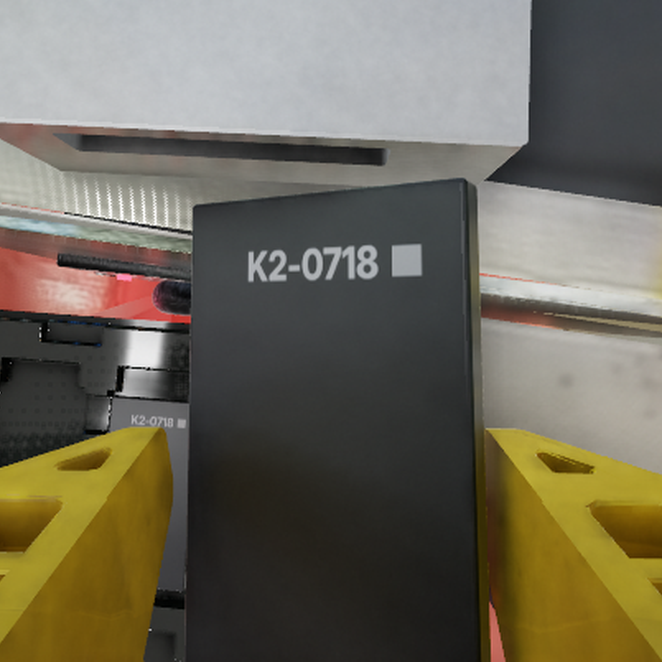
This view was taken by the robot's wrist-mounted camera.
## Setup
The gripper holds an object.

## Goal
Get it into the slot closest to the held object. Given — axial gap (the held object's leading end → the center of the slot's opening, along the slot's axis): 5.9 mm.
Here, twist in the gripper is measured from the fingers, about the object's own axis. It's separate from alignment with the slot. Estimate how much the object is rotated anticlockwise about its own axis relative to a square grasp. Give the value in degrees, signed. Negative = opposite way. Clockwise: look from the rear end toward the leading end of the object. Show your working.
Across its leading end, its midline runs from x=202, y=206 to x=472, y=180
Square in the fingers, that would run from x=173, y=195 to x=473, y=194
So it's rolled about 28° anticlockwise
Final answer: +28
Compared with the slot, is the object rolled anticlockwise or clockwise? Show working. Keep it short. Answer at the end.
Across its leading end, its midline runs from x=202, y=206 to x=472, y=180
Matched to the slot, that would run from x=173, y=195 to x=473, y=193
So it's rolled about 27° anticlockwise
Final answer: anticlockwise
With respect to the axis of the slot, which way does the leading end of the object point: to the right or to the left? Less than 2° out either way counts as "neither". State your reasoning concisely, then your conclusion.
Leading end at x=322, y=194
50 mm back along its center line: x=323, y=547
If it were straight, that would be at x=302, y=547
The difference has a component of 21.4 px to the right
At about 7.14 px/mm, that's 21.4 / 7.14 = 3.0 mm
Its rear end leans asin(3.0 / 50) = 3° that way, so its leading end points to the left
Final answer: left
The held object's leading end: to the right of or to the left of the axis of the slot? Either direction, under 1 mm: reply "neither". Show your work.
Leading end at x=322, y=194, slot at x=224, y=150
Gap along the axis ≈ 5.9 mm
Pushed straight in, it lands at x=324, y=155
Its miss has a component of 100.5 px to the right
Scale that way ≈ 6.71 px/mm
Offset = 100.5 / 6.71 = 15.0 mm
Final answer: right
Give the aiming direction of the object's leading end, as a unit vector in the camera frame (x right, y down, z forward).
[0.00, -0.99, 0.11]
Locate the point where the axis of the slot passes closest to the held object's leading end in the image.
x=221, y=188
